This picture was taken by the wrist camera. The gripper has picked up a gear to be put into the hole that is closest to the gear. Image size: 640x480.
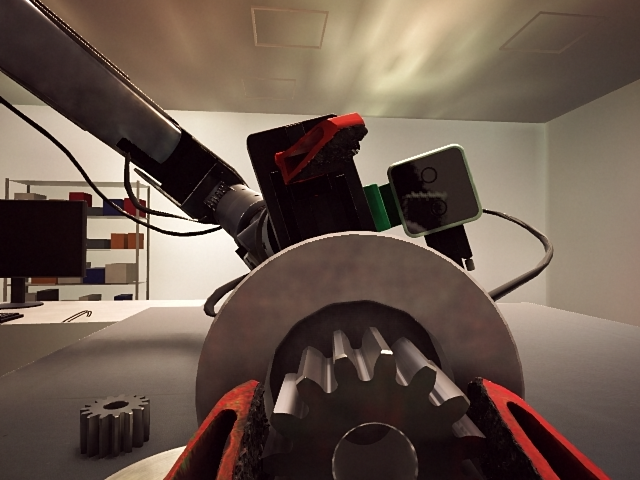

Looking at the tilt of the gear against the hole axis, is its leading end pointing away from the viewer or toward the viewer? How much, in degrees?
Away, 1 degree
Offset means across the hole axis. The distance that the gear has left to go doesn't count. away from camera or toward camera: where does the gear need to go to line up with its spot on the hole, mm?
toward camera, 3.9 mm
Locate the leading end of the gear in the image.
(362, 413)
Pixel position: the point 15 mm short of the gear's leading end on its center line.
(369, 440)
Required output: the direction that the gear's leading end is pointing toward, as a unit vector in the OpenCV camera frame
[0.02, 0.03, 1.00]
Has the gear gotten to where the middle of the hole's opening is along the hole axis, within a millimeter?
Yes
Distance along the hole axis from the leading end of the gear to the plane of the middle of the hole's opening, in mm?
0.8 mm
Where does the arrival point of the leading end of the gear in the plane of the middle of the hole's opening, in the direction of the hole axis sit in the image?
(362, 411)
